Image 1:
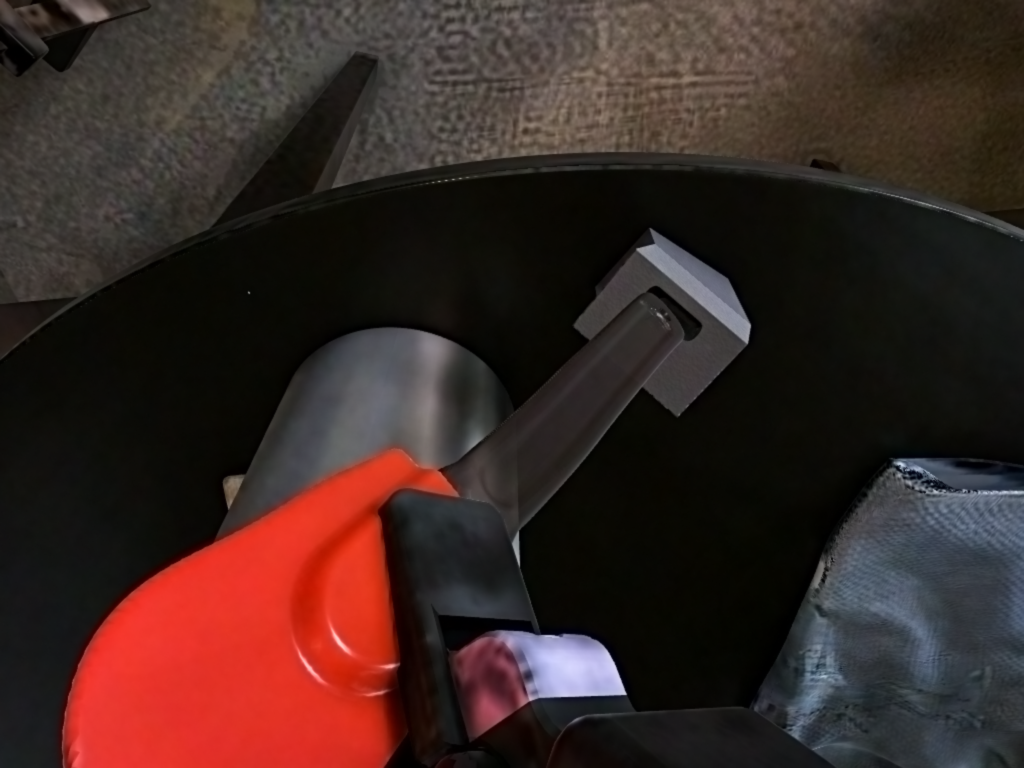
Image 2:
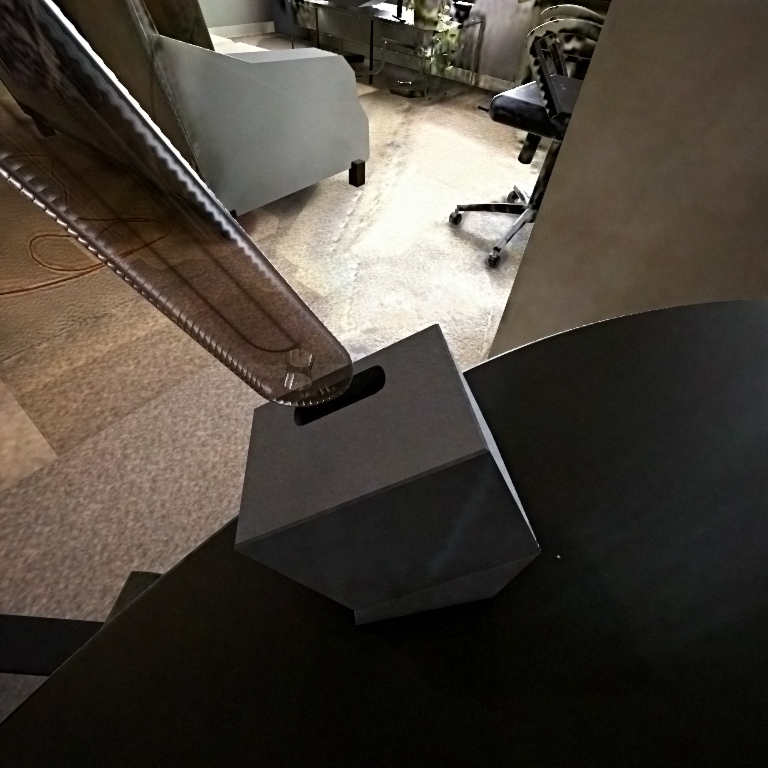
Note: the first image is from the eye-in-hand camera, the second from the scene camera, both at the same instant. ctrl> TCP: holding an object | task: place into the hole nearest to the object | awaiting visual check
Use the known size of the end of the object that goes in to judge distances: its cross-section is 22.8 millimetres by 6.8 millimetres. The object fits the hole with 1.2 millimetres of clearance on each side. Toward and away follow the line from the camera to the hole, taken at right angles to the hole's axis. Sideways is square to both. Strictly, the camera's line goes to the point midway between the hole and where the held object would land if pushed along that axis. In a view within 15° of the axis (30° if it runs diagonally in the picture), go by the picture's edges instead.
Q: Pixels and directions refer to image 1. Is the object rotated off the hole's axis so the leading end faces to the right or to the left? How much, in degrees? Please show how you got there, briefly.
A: Leading end at (664, 314)
50 mm back along its center line: (632, 346)
If it were straight, that would be at (643, 334)
The difference has a component of 10.3 px to the left
At about 3.2 px/mm, that's 10.3 / 3.2 = 3.2 mm
Its tail end leans asin(3.2 / 50) = 4° that way, so its leading end points to the right
Answer: Right, 4°
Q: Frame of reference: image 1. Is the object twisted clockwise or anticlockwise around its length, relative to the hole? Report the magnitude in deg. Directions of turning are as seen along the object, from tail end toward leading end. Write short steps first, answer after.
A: Across its leading end, its midline runs from (652, 300) to (676, 328)
Matched to the hole, that would run from (650, 302) to (678, 326)
So it's rolled about 9° clockwise
Answer: Clockwise, 9°
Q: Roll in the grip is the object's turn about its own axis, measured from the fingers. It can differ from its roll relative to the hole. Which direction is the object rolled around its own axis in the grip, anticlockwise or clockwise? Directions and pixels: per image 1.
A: Clockwise
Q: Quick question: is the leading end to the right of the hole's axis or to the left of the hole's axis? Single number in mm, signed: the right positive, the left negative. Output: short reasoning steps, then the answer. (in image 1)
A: Leading end at (664, 314), hole at (671, 313)
Gap along the axis ≈ 3.1 mm
Pushed straight in, it lands at (665, 313)
Its miss has a component of 6.1 px to the left
Scale that way ≈ 2.69 px/mm
Offset = 6.1 / 2.69 = 2.3 mm
Answer: -2.3
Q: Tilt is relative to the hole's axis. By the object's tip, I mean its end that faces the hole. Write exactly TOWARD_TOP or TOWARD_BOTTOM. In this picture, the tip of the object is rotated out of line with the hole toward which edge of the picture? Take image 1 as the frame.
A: TOWARD_TOP
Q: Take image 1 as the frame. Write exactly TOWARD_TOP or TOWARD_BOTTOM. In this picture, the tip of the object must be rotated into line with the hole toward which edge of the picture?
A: TOWARD_BOTTOM
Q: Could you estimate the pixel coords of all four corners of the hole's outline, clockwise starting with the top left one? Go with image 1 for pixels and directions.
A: (654, 282), (705, 326), (688, 344), (638, 301)
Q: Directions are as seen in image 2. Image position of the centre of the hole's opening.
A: (338, 395)
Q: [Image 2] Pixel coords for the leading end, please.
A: (325, 394)
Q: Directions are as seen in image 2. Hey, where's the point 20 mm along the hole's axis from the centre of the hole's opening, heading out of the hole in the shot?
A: (289, 338)
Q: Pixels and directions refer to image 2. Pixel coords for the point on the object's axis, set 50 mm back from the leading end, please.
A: (140, 210)
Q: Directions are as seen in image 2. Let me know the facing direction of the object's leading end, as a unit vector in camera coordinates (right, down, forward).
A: [0.42, 0.54, 0.73]
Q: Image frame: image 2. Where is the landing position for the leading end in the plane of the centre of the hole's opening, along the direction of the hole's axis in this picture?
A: (332, 402)
